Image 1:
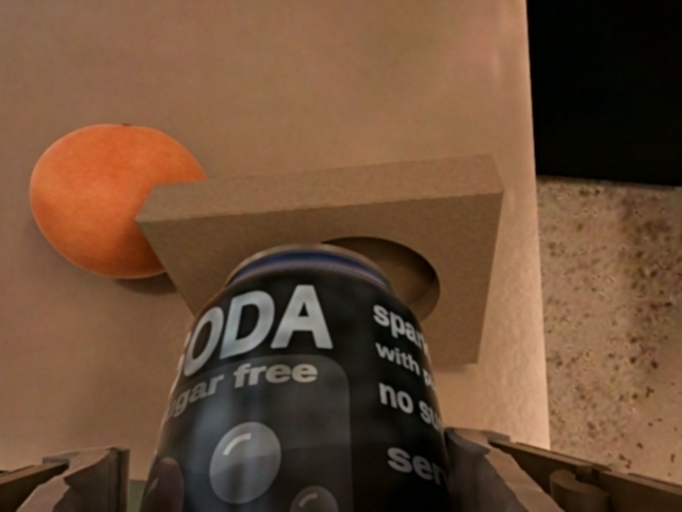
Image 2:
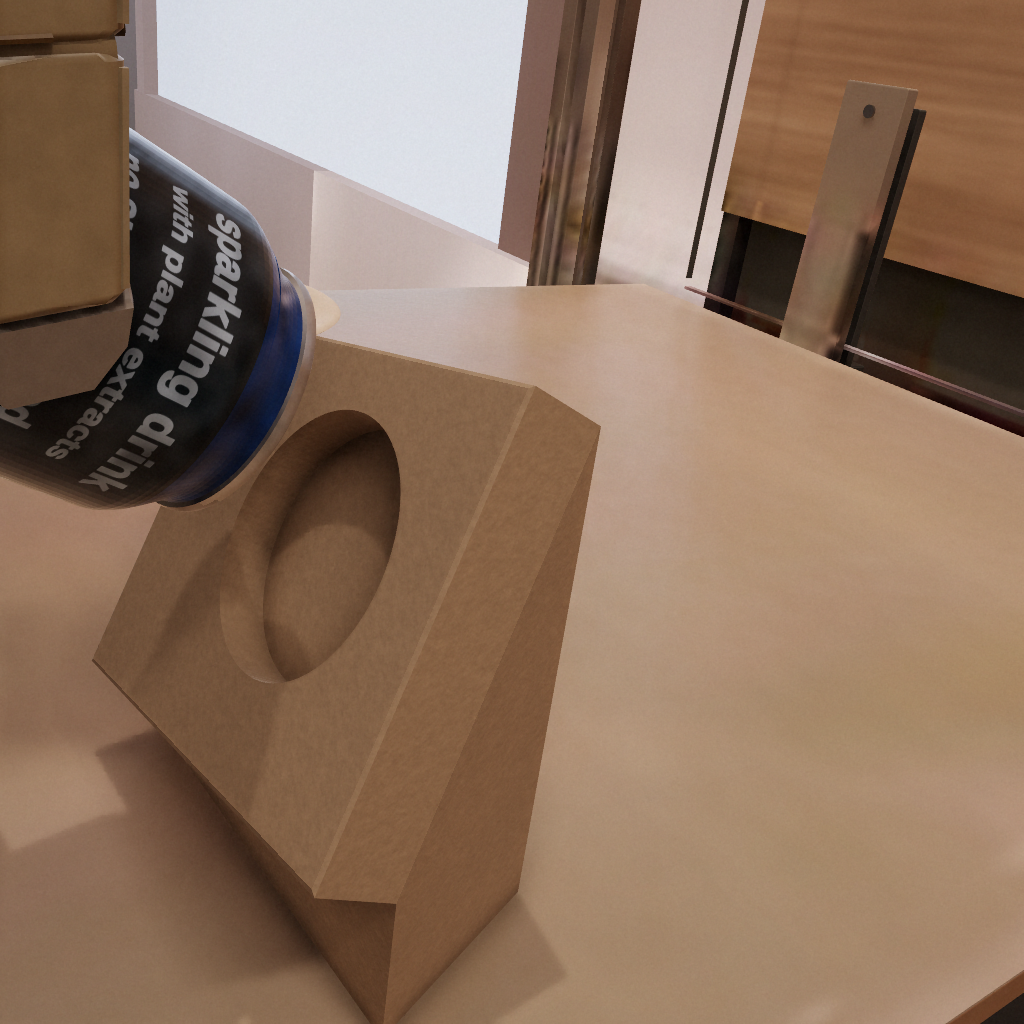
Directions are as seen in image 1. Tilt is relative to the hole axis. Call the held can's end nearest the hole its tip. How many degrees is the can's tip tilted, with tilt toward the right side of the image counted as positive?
-3°
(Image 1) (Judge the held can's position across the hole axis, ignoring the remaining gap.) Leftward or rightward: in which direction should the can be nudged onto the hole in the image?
Rightward
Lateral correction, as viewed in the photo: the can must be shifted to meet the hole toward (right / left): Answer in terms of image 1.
Right
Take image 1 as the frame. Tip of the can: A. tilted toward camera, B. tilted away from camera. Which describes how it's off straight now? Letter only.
B
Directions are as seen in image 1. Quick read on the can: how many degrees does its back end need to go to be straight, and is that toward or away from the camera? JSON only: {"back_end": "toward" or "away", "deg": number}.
{"back_end": "away", "deg": 3}
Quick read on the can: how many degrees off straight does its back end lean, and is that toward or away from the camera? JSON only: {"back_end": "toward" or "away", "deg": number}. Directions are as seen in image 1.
{"back_end": "toward", "deg": 3}
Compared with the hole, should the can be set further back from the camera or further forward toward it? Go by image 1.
Further back
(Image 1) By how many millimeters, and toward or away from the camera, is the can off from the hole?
20.4 mm toward the camera.
